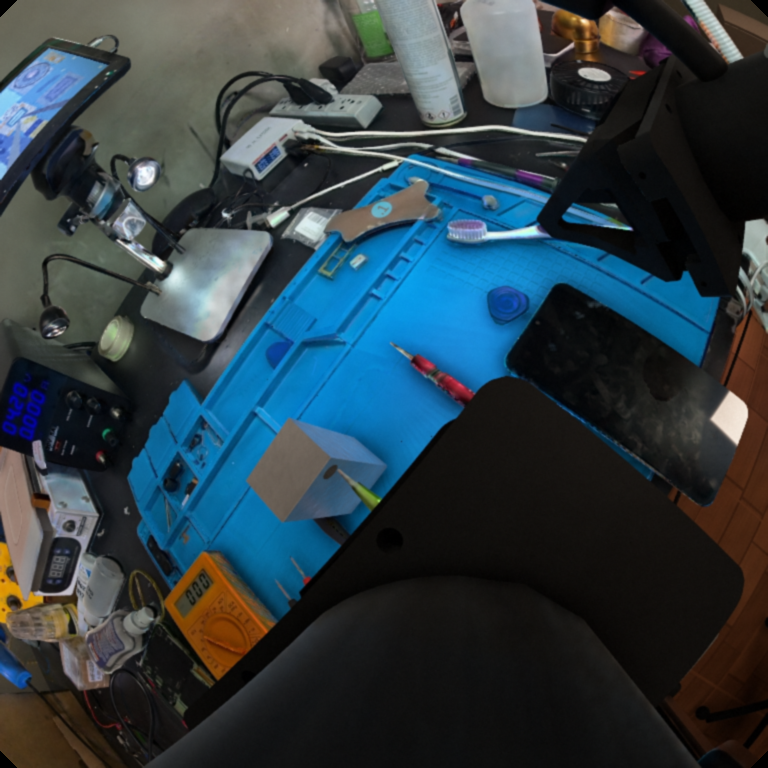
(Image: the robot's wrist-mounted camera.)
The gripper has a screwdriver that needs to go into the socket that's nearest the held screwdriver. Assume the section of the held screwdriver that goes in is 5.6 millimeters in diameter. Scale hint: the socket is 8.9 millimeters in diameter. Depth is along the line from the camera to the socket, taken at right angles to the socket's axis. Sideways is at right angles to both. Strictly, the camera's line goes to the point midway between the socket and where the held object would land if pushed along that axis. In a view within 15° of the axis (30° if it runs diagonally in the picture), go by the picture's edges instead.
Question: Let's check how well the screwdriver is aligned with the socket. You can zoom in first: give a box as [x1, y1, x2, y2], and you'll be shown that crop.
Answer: [290, 420, 390, 520]
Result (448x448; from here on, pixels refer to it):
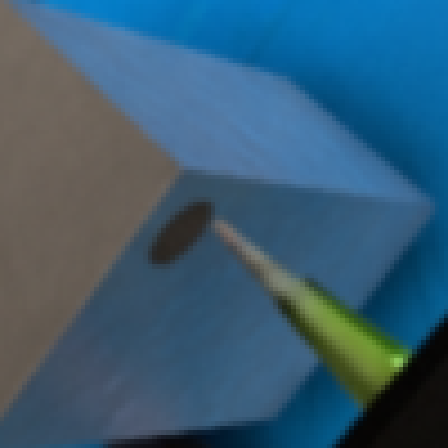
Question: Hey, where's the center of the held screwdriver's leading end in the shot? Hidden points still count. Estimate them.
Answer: [215, 222]
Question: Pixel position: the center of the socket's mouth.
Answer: [181, 233]
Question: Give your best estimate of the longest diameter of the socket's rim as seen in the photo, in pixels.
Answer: 85 px
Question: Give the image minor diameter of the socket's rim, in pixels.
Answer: 34 px
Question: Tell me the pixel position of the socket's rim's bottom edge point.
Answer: [151, 265]
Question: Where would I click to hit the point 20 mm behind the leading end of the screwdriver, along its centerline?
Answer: [356, 354]
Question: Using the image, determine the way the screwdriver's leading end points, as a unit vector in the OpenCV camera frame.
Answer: [-0.72, -0.55, 0.42]
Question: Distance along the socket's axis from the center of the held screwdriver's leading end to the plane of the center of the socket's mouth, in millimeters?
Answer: 3.0 mm
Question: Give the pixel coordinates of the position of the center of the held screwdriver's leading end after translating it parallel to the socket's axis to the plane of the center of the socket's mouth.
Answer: [195, 204]
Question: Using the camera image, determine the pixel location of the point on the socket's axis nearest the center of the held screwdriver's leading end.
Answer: [201, 252]
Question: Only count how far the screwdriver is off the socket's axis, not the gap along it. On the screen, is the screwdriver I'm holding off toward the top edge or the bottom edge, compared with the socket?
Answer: top
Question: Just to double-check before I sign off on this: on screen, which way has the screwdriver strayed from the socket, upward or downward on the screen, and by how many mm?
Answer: Upward, 3.2 mm
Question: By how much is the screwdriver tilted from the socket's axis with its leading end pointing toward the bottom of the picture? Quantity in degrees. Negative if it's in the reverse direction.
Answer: -1
